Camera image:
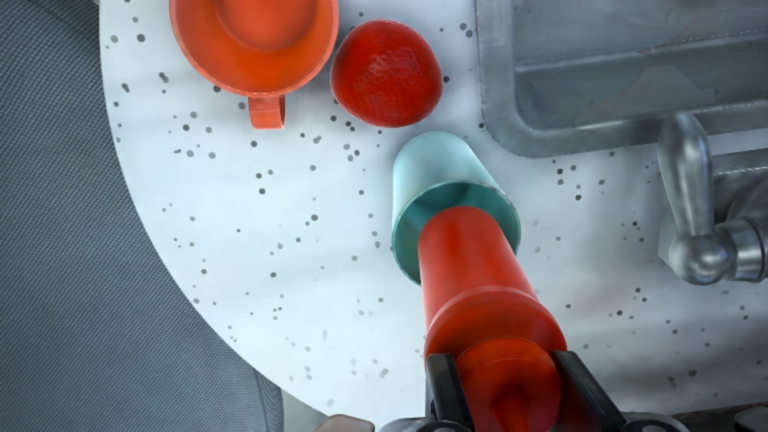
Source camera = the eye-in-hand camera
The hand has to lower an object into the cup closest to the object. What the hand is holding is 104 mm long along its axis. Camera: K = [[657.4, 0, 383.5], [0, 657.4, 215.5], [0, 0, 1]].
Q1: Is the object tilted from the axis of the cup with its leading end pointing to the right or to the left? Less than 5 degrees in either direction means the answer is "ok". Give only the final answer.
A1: ok
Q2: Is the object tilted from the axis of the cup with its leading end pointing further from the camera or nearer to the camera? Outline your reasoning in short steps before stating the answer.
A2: Leading end at (460, 243)
50 mm back along its center line: (481, 316)
If it were straight, that would be at (486, 325)
The difference has a component of 9.9 px nearer to the camera
At about 2.75 px/mm, that's 9.9 / 2.75 = 3.6 mm
Its rear end leans asin(3.6 / 50) = 4° that way, so its leading end points further from the camera
=> further
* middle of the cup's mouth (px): (456, 239)
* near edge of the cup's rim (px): (439, 186)
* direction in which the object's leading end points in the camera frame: [-0.02, -0.39, 0.92]
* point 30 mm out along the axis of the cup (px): (470, 283)
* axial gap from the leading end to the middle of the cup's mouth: 3.6 mm
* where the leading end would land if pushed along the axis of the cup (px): (458, 239)
